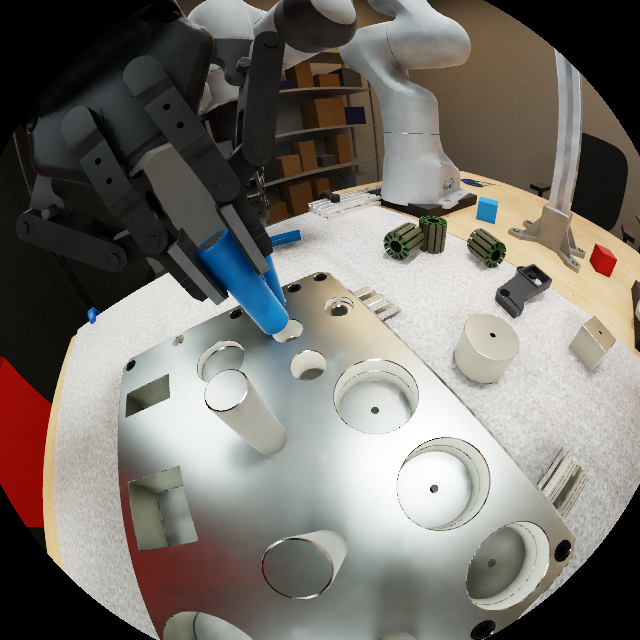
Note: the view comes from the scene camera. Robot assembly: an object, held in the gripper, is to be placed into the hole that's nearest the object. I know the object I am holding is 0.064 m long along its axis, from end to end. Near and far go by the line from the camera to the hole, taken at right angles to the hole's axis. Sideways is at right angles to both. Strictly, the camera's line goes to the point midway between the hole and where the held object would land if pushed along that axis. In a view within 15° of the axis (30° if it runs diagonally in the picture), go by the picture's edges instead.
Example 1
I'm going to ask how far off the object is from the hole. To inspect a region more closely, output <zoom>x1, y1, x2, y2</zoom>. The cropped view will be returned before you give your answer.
<zoom>150, 200, 340, 390</zoom>
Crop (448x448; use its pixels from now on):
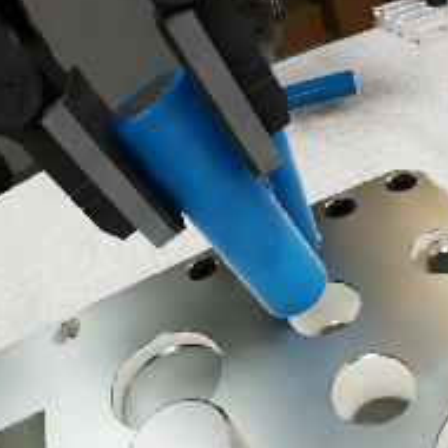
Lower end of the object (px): (296, 289)
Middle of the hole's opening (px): (323, 307)
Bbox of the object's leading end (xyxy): [266, 261, 328, 319]
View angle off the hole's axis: 47°
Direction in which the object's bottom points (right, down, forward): [0.36, 0.60, 0.72]
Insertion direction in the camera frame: [0.15, 0.72, 0.68]
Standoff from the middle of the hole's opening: 3 mm
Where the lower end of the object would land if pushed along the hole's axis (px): (300, 298)
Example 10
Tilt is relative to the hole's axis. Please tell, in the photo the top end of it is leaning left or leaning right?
left
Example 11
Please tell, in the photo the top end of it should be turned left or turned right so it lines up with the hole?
right
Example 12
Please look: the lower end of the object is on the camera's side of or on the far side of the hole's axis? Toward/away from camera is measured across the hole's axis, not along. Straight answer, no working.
Far side
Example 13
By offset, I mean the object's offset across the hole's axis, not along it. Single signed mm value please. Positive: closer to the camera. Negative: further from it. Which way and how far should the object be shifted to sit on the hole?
6
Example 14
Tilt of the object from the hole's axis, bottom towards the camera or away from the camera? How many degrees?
Away, 2°
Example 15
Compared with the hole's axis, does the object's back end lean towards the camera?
Yes
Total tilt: 14°
